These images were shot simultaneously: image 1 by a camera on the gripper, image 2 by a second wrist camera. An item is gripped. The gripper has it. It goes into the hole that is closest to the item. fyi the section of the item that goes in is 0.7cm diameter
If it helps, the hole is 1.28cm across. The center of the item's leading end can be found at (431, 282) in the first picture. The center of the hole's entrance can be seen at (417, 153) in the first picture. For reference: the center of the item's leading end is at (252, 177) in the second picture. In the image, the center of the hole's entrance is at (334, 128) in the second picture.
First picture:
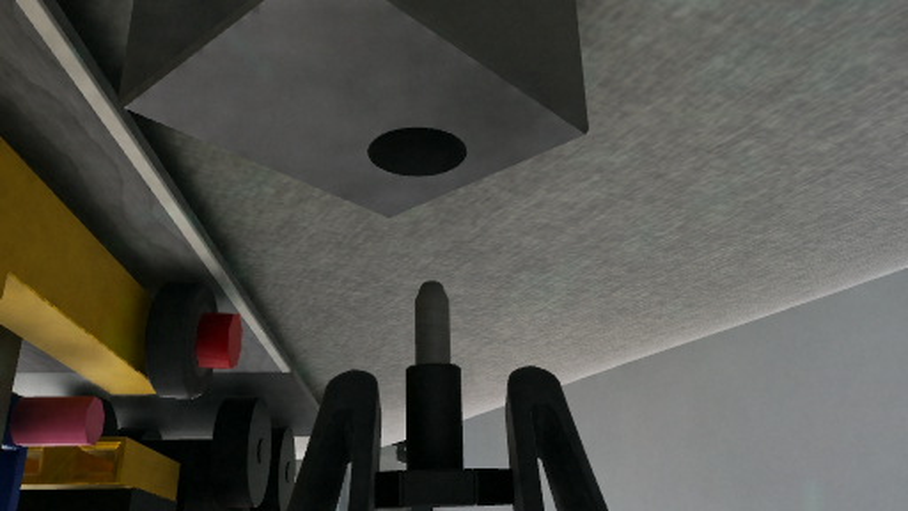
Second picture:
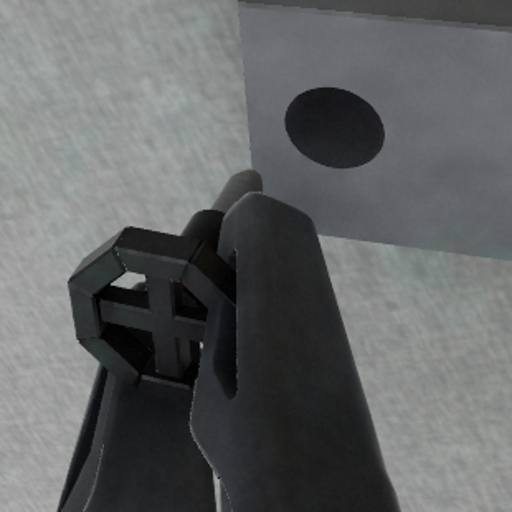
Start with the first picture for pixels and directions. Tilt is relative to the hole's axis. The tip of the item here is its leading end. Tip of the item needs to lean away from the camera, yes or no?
Yes
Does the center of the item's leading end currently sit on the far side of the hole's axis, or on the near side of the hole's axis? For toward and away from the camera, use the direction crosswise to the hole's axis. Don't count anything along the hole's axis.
far side
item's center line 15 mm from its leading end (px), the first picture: (433, 398)
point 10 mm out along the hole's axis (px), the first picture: (418, 223)
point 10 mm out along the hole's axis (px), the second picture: (315, 178)
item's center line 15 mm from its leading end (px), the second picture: (205, 255)
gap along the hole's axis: 15.3 mm
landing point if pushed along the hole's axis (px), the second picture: (285, 100)
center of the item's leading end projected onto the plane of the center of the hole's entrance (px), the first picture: (430, 178)
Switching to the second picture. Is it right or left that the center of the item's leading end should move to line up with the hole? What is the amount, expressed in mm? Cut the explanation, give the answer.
7.0 mm right
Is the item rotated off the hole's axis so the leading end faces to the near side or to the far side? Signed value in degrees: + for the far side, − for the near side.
2
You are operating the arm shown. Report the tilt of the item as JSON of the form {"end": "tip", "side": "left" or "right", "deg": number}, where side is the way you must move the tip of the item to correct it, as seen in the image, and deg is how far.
{"end": "tip", "side": "left", "deg": 5}
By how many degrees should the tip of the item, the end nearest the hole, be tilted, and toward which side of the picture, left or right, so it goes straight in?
5° to the left
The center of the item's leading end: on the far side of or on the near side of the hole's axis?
near side
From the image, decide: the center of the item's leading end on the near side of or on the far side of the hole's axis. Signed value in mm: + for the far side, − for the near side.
-1.3
